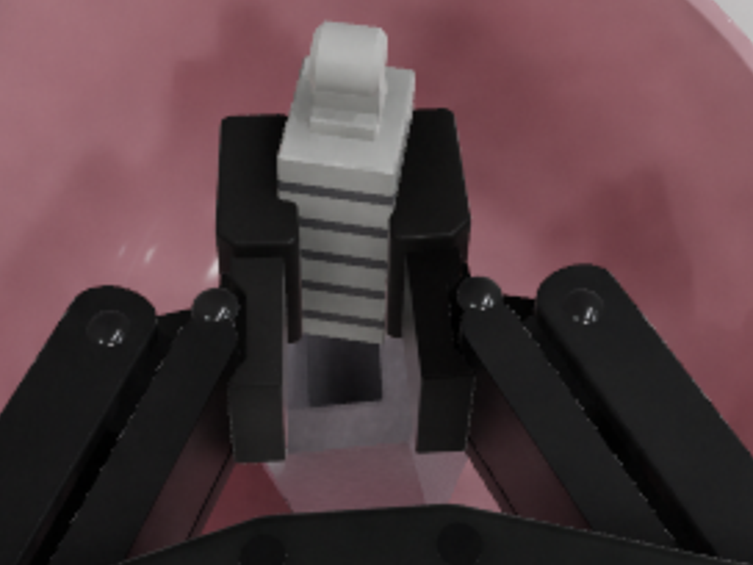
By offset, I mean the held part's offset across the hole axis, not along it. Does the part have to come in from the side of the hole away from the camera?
No
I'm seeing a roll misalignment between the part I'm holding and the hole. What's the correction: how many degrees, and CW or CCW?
12° CCW
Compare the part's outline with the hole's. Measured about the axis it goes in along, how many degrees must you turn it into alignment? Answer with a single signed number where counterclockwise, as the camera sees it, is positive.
+12 degrees
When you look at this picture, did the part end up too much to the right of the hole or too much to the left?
right
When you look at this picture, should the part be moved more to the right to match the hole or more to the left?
left
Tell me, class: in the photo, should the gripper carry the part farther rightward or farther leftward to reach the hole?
It should carry it farther leftward.
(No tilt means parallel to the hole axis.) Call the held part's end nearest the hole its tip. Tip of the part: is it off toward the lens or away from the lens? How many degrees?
Toward the lens, 7°
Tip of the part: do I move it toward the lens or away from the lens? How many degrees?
Away from the lens, 7°
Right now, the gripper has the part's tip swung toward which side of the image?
Left
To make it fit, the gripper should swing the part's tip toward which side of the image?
Right
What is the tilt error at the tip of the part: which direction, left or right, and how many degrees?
Left, 10°
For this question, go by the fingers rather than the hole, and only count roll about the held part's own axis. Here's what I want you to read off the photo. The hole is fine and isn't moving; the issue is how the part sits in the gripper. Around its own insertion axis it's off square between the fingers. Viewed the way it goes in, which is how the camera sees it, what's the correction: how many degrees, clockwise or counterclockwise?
13 degrees counterclockwise
